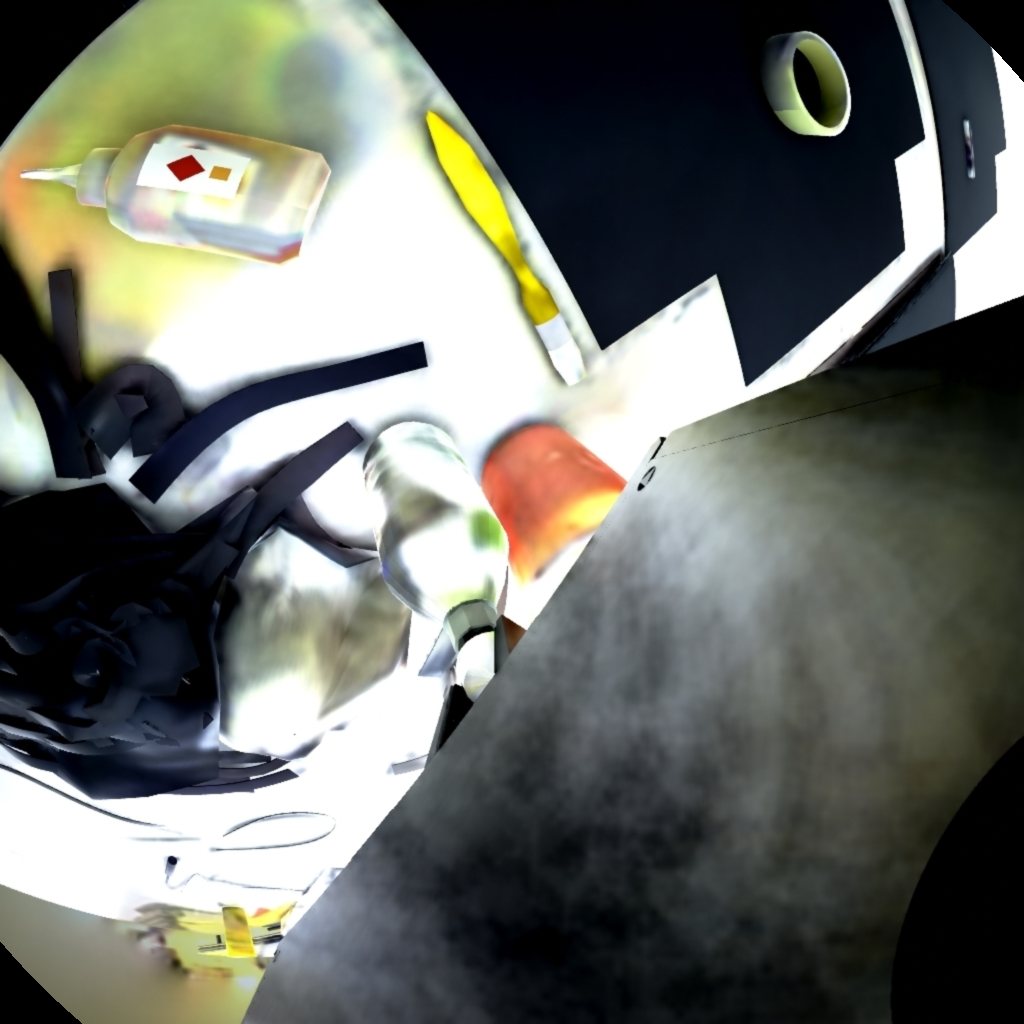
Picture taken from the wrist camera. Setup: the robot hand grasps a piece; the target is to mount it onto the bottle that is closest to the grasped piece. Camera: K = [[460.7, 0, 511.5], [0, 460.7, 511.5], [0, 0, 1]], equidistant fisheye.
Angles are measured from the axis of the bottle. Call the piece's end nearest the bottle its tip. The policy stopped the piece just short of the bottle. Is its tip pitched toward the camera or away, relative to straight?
Its tip is pitched away from the camera.
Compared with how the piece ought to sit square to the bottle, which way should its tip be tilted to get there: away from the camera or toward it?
Toward it
